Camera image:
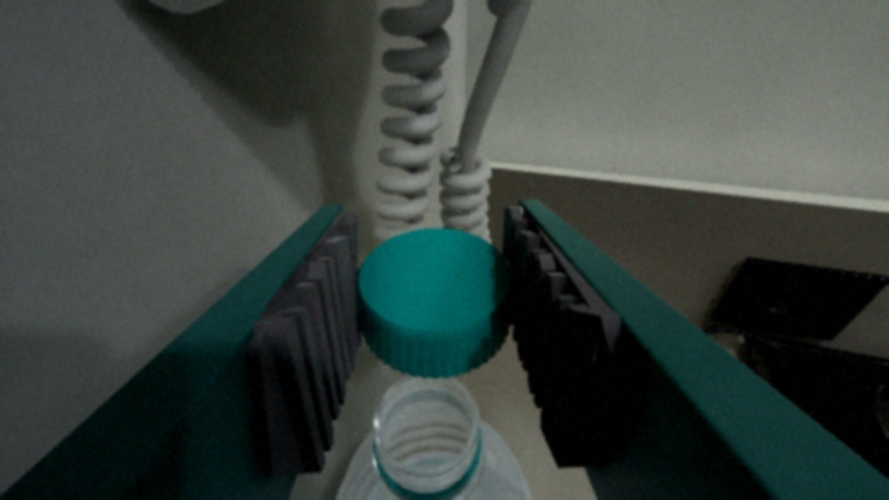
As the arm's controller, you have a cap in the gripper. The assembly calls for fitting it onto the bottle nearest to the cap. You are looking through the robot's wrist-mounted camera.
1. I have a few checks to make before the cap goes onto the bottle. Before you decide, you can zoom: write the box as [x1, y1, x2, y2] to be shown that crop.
[250, 140, 610, 500]
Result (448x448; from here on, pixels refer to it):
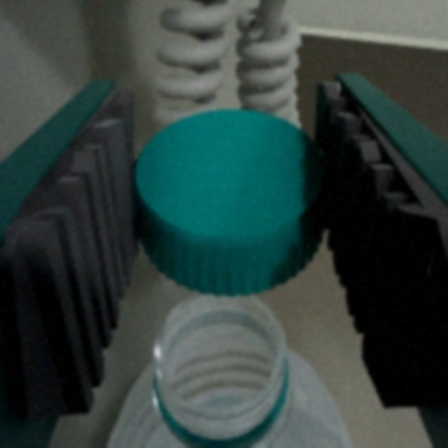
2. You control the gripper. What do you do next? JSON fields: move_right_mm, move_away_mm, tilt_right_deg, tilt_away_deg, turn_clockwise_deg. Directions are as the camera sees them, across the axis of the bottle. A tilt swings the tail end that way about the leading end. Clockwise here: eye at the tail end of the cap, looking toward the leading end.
{"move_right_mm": -3.8, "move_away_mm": -5.1, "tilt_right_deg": 0, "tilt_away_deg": 1, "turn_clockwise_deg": 0}
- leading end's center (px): [231, 214]
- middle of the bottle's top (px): [219, 344]
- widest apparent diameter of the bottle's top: 137 px
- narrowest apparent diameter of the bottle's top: 130 px
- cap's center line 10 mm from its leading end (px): [230, 171]
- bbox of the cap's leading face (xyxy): [138, 154, 324, 297]
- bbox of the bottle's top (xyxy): [151, 285, 286, 418]
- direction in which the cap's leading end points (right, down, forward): [0.00, 0.78, 0.62]
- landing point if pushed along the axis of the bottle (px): [235, 319]
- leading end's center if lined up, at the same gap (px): [210, 239]
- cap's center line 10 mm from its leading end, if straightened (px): [230, 171]
